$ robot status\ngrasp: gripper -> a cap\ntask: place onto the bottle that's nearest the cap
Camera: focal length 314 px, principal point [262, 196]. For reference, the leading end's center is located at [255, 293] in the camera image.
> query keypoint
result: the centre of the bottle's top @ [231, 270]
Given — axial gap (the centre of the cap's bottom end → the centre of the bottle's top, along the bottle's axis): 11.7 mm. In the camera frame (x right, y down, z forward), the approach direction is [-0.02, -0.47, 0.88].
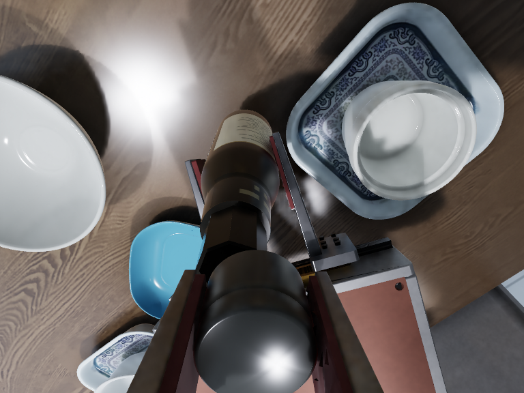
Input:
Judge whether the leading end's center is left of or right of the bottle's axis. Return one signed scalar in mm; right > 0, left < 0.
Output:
8.4
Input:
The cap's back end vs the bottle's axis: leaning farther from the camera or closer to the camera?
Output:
closer
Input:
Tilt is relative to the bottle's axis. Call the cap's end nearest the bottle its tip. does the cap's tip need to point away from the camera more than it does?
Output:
no
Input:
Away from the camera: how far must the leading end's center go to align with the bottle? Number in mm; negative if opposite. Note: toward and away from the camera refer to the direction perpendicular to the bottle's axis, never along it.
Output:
0.8
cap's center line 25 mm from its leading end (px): [255, 354]
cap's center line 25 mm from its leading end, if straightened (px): [255, 368]
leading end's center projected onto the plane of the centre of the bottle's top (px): [255, 269]
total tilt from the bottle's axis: 11°
